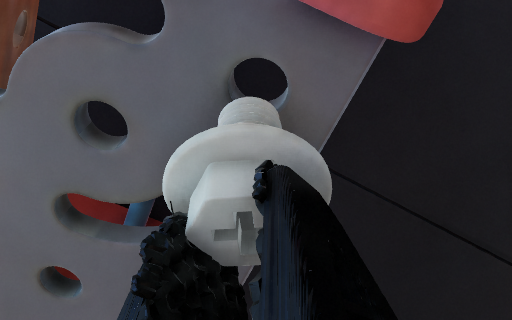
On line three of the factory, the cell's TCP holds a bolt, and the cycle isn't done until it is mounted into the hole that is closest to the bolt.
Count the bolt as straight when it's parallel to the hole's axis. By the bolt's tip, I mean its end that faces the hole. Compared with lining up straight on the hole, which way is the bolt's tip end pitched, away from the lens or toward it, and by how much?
Toward the lens, 10°
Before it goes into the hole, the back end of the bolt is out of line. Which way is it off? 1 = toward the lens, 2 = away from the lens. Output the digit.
2
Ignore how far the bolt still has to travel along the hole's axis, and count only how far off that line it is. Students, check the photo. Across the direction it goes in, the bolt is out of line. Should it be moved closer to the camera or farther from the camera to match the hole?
Closer
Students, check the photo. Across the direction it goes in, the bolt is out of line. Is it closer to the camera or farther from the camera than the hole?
Farther
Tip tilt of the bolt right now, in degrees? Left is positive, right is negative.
+10°
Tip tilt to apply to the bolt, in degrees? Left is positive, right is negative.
-10°
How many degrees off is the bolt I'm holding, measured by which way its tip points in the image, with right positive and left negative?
-10°
